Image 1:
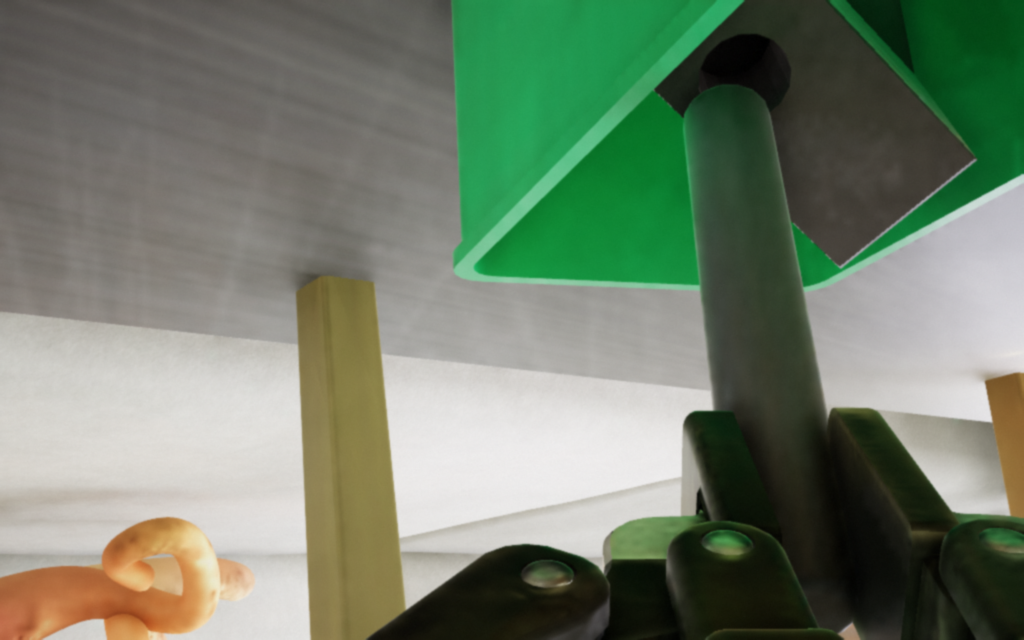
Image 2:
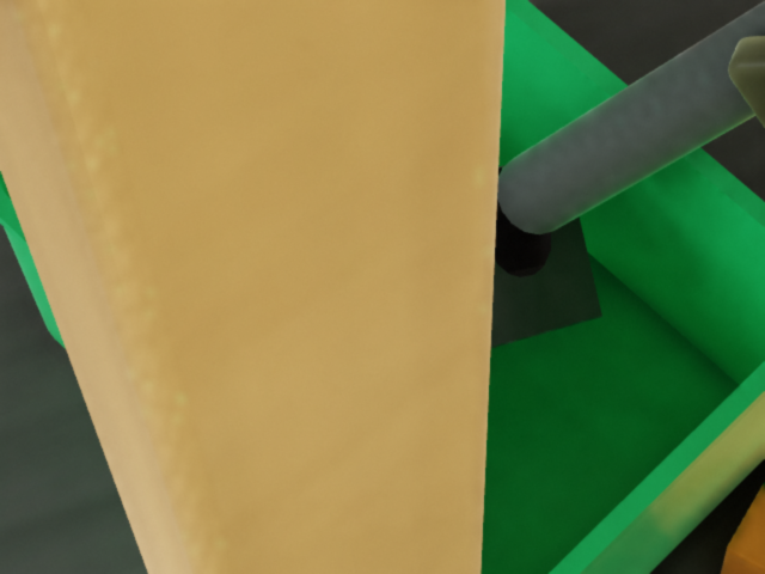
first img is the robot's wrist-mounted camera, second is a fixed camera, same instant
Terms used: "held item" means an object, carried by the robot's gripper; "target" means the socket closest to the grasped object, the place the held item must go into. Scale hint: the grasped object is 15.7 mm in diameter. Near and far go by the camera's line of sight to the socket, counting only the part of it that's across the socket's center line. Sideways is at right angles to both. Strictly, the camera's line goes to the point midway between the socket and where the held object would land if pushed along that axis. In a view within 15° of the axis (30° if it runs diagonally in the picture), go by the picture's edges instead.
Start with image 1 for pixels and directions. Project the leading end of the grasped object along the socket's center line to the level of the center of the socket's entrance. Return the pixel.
(721, 104)
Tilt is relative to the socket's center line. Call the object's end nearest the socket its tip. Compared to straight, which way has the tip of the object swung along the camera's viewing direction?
Toward the camera
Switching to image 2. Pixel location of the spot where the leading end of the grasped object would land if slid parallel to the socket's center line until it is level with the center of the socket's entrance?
(508, 201)
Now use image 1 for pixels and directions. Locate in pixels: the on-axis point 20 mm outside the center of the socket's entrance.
(760, 119)
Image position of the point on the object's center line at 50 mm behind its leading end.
(753, 305)
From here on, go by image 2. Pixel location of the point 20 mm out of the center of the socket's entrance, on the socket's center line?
(589, 218)
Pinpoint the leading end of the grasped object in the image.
(528, 197)
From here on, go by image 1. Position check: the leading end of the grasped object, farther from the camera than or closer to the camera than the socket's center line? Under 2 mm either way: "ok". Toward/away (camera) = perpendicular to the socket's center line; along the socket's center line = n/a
Farther
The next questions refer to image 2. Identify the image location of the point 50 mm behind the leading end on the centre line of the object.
(668, 113)
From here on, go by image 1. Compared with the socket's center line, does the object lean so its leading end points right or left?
Right
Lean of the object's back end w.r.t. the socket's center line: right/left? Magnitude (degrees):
Left, 6°
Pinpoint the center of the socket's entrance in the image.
(744, 78)
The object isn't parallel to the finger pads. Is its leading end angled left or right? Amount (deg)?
Right, 1°
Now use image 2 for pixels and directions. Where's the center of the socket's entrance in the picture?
(518, 233)
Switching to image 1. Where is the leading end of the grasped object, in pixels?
(725, 116)
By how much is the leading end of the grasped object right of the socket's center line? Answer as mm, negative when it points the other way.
-5.6
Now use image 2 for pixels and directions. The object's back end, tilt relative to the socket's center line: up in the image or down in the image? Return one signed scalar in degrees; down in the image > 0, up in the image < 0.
-10
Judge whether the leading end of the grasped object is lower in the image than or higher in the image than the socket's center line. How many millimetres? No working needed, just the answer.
Higher, 6.4 mm
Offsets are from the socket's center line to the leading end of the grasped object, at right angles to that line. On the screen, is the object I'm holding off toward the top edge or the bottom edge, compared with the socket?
top
